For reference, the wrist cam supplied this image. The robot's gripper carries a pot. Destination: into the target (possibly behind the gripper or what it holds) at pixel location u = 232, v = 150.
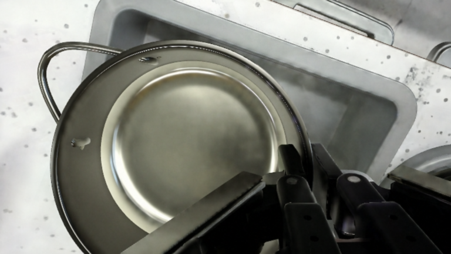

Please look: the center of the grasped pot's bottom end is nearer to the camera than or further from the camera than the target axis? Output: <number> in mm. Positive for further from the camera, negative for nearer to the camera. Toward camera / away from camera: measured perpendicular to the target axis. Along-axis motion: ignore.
-15.5
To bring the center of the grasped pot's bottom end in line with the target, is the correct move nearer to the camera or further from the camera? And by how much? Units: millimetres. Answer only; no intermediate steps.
15.5 mm further
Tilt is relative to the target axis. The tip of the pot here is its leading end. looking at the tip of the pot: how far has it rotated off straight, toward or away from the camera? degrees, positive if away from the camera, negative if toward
+13°
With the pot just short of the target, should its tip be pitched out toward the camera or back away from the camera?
Out toward the camera
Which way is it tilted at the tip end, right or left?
right
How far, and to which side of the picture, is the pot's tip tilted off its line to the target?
3° to the right
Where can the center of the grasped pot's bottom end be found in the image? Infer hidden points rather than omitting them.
[196, 151]
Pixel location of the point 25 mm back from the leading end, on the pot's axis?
[191, 159]
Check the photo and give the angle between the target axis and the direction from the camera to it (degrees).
25
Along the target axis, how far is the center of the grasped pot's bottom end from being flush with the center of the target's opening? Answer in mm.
39.7 mm
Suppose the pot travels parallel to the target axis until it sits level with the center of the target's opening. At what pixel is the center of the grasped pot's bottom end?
[200, 130]
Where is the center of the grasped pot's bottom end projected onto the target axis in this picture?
[233, 174]
